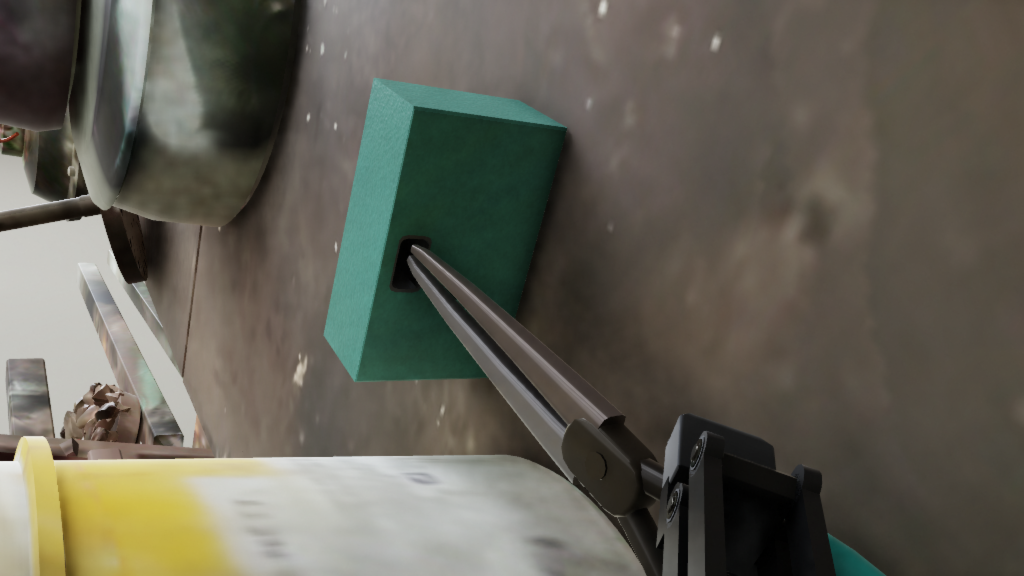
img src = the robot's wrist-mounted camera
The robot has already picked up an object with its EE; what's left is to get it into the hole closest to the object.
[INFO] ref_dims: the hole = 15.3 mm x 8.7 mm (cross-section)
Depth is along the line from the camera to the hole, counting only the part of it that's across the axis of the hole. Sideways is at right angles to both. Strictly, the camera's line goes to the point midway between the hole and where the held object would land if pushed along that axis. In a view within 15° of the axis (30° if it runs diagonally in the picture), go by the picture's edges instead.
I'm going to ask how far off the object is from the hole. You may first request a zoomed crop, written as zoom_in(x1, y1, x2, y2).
zoom_in(310, 190, 490, 370)
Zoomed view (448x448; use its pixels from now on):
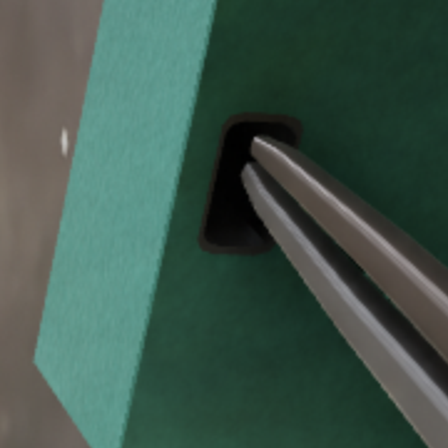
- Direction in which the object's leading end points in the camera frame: [-0.56, -0.54, 0.62]

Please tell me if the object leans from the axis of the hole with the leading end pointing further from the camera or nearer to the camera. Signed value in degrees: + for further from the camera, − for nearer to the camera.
-12

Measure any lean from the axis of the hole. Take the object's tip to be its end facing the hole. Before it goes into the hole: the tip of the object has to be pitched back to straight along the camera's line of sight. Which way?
Away from the lens

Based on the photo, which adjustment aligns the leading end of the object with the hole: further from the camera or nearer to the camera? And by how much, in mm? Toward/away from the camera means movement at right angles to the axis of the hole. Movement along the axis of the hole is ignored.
Further, 5.4 mm

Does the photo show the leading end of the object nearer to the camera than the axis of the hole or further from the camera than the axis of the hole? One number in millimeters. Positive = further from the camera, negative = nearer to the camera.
-5.4

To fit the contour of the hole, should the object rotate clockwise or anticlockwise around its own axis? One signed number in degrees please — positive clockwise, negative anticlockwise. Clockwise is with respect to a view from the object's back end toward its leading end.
-2
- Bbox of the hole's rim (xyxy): [200, 119, 299, 247]
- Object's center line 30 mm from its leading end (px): [401, 311]
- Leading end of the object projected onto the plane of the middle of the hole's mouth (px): [238, 140]
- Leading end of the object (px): [254, 157]
